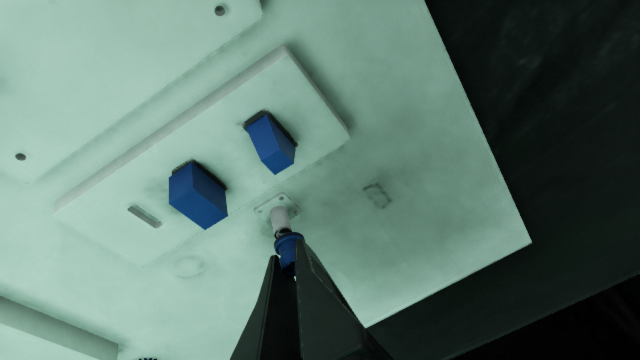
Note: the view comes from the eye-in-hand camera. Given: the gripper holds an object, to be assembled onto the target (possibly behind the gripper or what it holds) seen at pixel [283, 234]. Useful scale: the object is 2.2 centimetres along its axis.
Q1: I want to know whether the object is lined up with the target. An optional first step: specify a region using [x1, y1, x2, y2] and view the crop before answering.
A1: [250, 200, 350, 300]
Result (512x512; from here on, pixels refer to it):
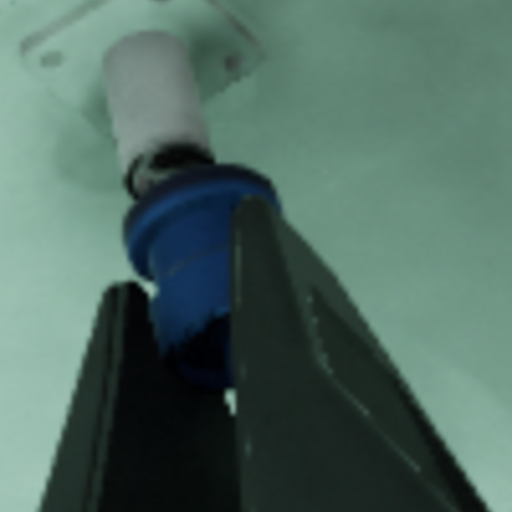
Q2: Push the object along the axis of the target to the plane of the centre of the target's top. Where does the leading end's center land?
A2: (192, 185)
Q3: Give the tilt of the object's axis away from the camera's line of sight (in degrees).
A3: 55
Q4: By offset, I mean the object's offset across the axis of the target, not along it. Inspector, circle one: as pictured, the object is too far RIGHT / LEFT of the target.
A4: Right
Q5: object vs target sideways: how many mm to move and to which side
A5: 1.7 mm, left
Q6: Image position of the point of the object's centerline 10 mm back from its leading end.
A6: (226, 302)
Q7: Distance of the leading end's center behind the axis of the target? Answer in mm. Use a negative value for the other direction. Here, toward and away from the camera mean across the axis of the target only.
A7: +1.6
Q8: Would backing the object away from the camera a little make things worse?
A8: Yes
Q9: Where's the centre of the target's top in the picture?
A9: (171, 178)
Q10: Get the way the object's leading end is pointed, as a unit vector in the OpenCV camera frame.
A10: [-0.28, -0.70, 0.66]
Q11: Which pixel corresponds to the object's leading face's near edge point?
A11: (188, 165)
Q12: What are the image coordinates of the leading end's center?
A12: (198, 212)
